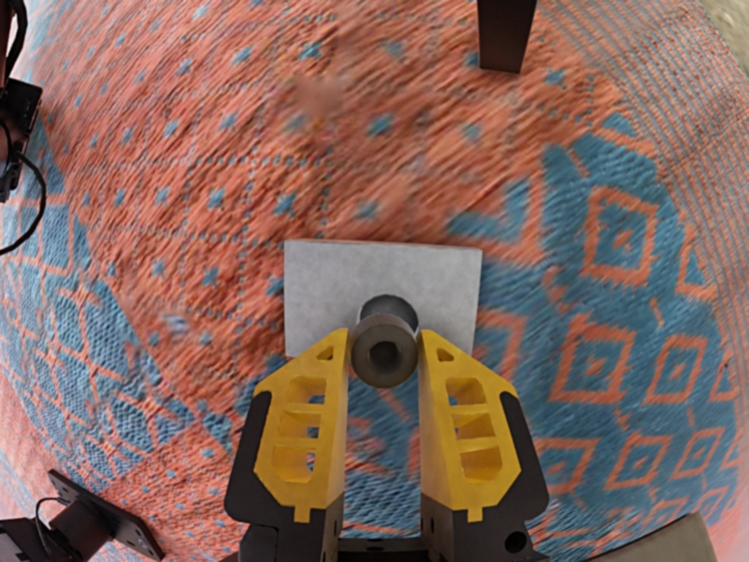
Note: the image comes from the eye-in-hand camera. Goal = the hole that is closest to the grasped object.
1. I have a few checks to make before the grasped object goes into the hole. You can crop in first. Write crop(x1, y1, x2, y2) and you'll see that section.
crop(300, 250, 460, 410)
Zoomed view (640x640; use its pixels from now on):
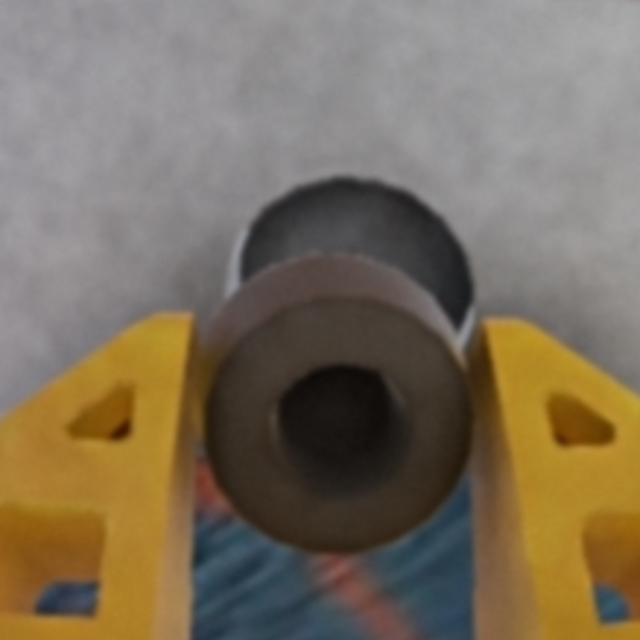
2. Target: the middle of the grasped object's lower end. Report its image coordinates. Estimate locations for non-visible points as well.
(327, 385)
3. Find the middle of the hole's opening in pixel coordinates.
(349, 299)
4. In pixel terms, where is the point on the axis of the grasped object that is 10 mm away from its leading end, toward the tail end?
(337, 419)
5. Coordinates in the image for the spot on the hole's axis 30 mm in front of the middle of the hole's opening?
(315, 401)
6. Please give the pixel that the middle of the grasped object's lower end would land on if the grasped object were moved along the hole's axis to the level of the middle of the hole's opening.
(345, 326)
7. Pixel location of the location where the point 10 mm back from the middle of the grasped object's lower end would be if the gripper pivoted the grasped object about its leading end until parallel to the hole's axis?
(314, 424)
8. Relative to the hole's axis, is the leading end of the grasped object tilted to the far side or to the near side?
far side
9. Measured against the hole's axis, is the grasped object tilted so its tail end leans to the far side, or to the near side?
near side
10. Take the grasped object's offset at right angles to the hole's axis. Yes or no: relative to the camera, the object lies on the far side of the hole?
Yes
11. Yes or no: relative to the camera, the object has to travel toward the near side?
Yes
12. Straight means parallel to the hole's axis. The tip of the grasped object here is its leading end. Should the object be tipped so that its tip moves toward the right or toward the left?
Its tip should move toward the right.
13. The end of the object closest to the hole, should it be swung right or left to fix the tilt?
It should be swung right.
